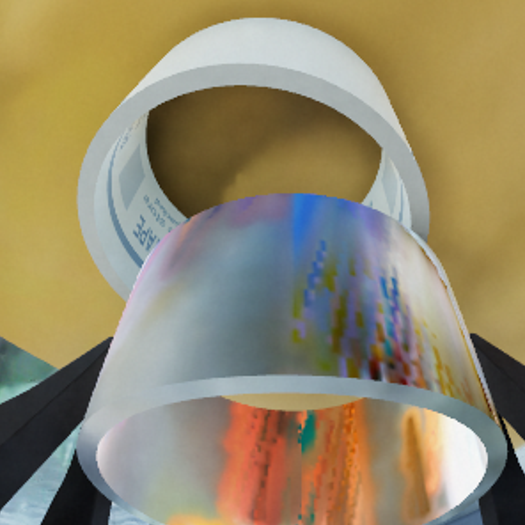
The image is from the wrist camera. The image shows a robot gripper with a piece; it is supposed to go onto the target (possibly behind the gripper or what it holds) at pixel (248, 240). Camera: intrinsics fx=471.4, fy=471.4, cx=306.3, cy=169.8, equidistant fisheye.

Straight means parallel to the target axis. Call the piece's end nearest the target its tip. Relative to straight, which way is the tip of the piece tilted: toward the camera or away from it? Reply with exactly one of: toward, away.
away
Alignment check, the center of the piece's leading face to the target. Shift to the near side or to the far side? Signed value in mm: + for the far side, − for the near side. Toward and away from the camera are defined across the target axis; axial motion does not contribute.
-25.6
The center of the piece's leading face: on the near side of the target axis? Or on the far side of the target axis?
far side
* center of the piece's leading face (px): [292, 331]
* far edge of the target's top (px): [245, 353]
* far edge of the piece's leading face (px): [282, 417]
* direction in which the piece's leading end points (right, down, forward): [-0.02, -0.46, 0.89]
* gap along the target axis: 4.9 mm
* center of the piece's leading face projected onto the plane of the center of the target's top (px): [292, 318]
